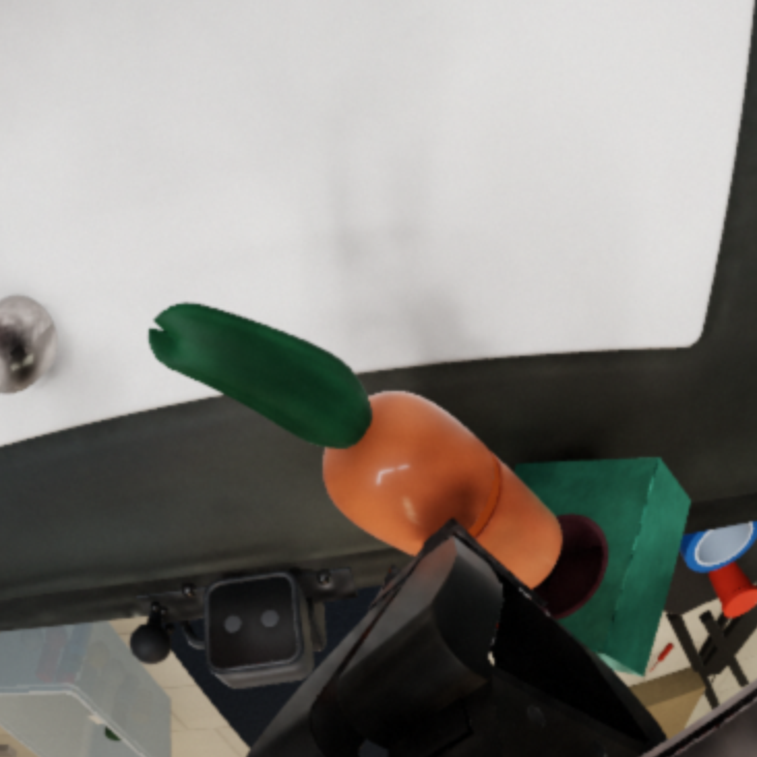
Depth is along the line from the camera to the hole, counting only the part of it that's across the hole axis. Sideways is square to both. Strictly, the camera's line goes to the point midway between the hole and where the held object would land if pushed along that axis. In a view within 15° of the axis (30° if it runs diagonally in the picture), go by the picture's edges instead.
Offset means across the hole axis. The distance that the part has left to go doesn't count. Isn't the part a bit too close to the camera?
No
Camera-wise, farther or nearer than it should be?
Farther
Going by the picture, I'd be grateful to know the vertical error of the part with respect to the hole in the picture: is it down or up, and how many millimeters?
Down, 2.8 mm
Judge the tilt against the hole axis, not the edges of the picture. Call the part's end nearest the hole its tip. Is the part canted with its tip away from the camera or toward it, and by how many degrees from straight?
Tip away from the camera, 5°
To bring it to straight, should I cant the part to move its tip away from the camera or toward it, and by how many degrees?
Tip toward the camera, 5°
